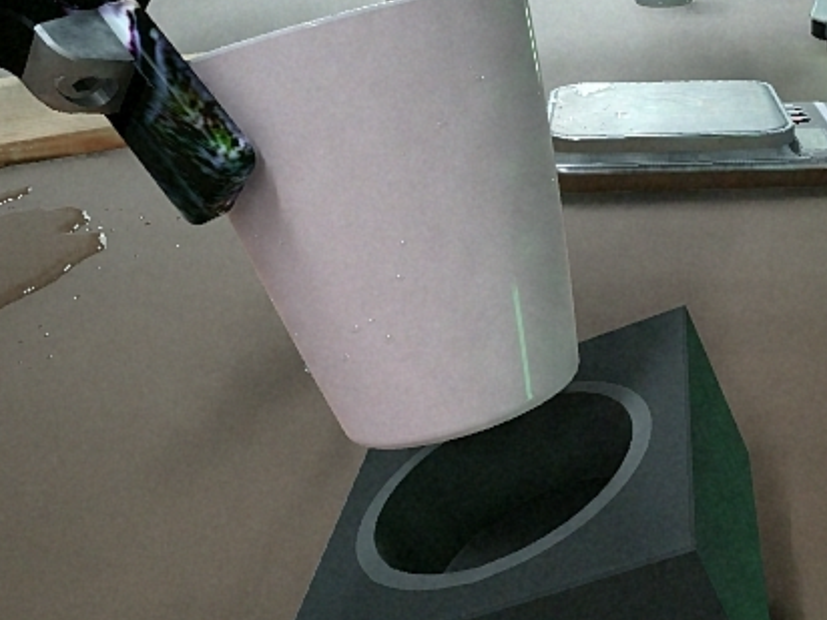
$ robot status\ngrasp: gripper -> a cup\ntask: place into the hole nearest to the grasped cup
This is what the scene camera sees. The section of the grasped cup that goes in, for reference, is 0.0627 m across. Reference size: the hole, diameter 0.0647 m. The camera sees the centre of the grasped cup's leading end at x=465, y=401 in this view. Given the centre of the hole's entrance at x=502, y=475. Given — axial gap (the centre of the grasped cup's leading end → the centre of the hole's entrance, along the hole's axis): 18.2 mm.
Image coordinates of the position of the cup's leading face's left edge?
x=350, y=440
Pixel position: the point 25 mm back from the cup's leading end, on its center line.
x=432, y=297
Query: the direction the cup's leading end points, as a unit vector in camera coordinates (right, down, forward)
[0.26, 0.93, 0.25]
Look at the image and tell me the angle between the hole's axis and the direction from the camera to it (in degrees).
62.3 deg
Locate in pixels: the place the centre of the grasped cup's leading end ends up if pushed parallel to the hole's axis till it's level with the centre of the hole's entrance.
x=500, y=464
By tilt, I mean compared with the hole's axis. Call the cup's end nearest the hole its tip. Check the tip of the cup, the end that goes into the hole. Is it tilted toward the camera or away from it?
Toward the camera
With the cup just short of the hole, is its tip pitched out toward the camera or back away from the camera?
Out toward the camera
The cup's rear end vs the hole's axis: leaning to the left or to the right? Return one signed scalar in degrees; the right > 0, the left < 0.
10.4
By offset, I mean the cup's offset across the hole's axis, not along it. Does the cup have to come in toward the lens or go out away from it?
in
